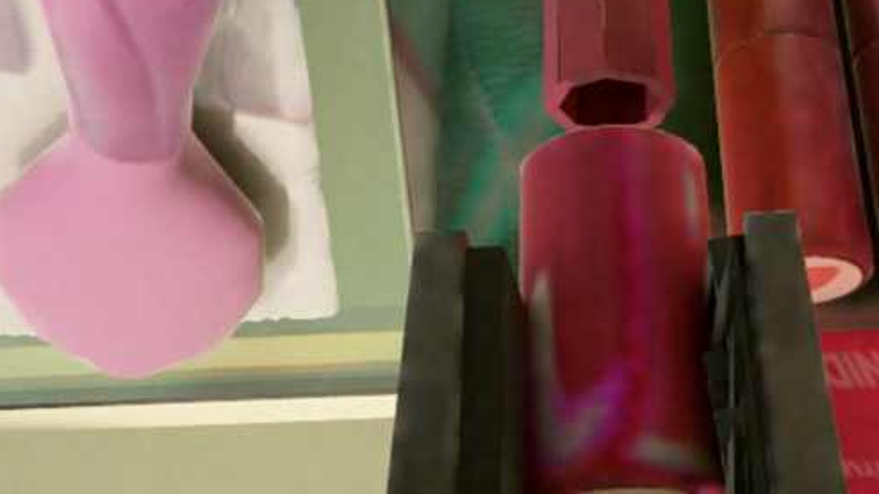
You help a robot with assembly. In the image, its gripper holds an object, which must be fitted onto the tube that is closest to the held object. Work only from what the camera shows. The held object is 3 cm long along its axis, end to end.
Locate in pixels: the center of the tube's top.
(608, 105)
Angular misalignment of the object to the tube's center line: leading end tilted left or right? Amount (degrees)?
left, 0.4°
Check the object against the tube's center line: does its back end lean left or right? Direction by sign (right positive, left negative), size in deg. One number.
0.4
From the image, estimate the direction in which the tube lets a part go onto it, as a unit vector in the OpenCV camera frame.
[-0.02, -0.81, 0.59]
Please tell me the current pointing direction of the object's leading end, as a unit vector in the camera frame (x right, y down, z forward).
[-0.03, -0.81, 0.58]
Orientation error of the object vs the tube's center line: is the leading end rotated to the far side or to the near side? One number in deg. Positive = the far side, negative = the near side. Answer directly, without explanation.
-0.4
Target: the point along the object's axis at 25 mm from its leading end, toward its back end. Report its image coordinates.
(623, 444)
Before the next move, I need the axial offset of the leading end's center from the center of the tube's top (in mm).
8.7 mm
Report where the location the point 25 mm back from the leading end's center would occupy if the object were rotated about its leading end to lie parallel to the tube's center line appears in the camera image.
(621, 443)
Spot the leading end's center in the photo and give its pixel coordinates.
(612, 167)
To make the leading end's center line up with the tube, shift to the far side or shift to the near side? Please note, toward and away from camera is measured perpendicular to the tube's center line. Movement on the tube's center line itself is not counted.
far side
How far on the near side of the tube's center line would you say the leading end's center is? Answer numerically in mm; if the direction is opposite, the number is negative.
3.4
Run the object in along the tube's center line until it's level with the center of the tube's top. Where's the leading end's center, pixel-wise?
(609, 87)
